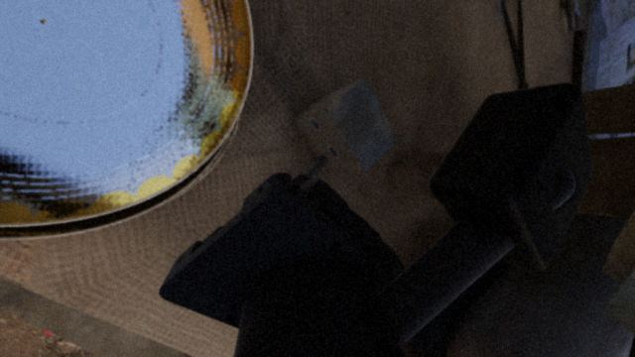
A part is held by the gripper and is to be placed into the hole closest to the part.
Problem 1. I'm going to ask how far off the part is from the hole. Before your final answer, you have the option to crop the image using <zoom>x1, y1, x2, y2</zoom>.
<zoom>250, 100, 350, 200</zoom>
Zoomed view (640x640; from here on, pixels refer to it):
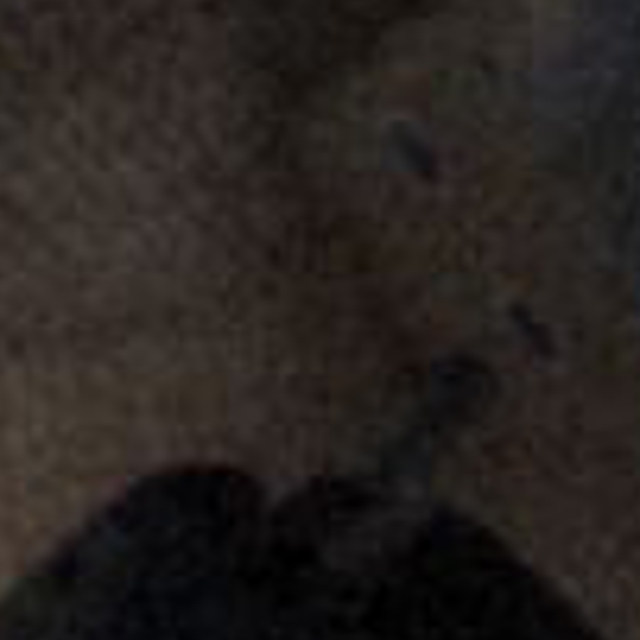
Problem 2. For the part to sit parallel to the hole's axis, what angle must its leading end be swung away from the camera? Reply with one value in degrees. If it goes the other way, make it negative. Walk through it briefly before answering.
If it were straight, the part would be seen about 71° from end-on
It's seen about 62° from end-on
Its rear end leans 71 - 62 = 9° closer to the camera, so its leading end points farther from the camera
Answer: -9
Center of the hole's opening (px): (531, 331)
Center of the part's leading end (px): (480, 371)
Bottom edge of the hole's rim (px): (558, 362)
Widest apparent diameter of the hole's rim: 82 px
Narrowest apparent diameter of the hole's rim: 31 px
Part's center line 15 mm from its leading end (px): (412, 440)
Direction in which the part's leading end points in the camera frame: [0.64, -0.67, 0.39]
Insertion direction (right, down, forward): [0.72, -0.65, 0.24]
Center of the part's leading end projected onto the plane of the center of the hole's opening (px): (524, 332)
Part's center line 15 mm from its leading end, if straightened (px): (403, 438)
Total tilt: 10°
